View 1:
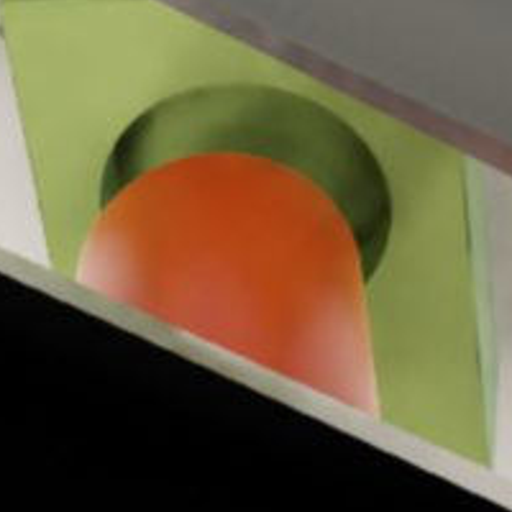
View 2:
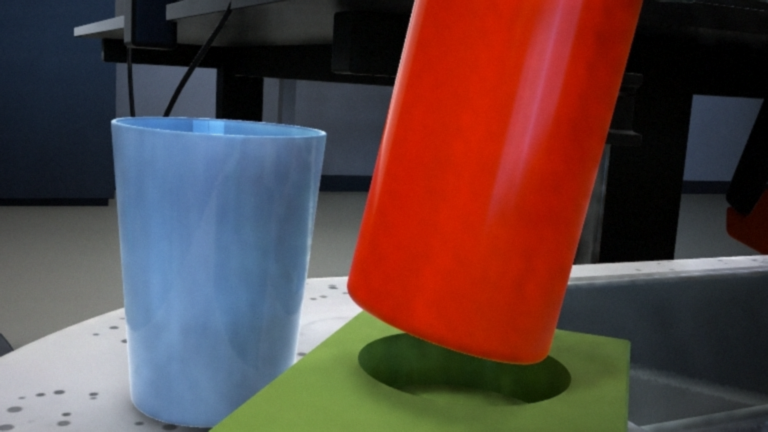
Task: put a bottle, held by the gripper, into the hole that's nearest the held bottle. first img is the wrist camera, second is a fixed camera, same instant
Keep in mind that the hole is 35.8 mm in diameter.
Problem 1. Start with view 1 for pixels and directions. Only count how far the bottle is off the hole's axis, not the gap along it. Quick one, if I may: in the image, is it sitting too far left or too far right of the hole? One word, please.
left

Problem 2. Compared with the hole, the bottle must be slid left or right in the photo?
Right

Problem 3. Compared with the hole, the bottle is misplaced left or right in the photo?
Left

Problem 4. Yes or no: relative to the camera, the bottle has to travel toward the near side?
Yes

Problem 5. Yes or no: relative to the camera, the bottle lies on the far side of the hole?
Yes

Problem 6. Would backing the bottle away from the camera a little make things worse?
Yes

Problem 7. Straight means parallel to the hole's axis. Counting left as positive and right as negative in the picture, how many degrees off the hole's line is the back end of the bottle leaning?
-8.6°

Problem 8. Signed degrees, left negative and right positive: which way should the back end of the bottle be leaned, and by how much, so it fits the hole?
-8.6°

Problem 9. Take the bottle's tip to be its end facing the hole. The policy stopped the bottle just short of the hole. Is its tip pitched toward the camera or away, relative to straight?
Its tip is pitched away from the camera.

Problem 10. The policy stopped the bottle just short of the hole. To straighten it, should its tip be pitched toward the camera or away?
Its tip should be pitched toward the camera.

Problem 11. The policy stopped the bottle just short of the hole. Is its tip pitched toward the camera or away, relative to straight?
Its tip is pitched away from the camera.
